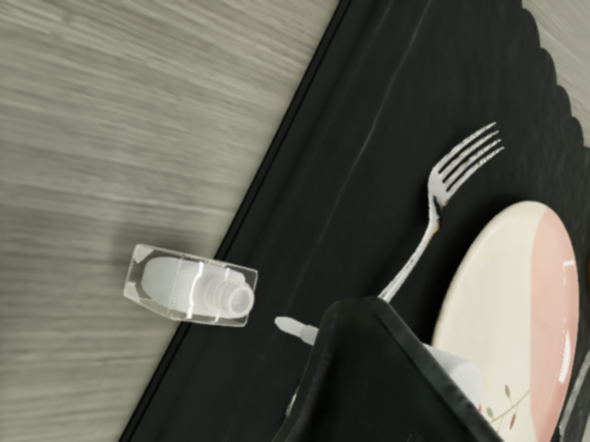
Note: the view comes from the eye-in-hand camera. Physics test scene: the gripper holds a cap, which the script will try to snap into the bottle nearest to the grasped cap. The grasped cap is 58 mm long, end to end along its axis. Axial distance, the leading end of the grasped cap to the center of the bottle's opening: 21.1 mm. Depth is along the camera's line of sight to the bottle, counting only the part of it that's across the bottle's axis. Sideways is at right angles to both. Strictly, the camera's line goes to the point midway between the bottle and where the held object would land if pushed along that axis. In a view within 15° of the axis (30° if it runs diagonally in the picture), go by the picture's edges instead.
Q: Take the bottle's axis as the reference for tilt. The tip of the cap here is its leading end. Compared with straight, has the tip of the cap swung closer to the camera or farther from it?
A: farther
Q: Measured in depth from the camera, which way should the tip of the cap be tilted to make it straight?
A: Toward the camera
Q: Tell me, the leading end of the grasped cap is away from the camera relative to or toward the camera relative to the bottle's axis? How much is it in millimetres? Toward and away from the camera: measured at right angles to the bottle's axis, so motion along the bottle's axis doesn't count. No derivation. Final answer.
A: 3 mm toward
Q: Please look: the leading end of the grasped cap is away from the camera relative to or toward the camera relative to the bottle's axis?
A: toward
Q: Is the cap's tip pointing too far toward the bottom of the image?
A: No
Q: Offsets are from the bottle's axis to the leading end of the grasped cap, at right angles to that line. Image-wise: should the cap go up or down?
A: Up
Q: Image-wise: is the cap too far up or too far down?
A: Too far down
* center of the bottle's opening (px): [241, 301]
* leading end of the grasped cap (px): [278, 320]
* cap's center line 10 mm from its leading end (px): [301, 330]
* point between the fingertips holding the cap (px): [437, 346]
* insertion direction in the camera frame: [-0.68, -0.10, 0.72]
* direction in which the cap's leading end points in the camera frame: [-0.62, -0.13, 0.77]
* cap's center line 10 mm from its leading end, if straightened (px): [303, 329]
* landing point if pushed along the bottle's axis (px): [231, 304]
